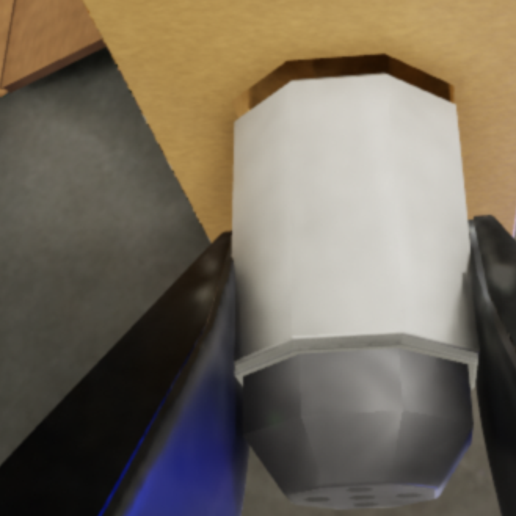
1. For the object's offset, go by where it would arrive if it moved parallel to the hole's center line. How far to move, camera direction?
1.5 mm away from the camera.

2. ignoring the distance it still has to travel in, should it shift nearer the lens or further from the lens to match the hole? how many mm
further from the lens, 1.5 mm
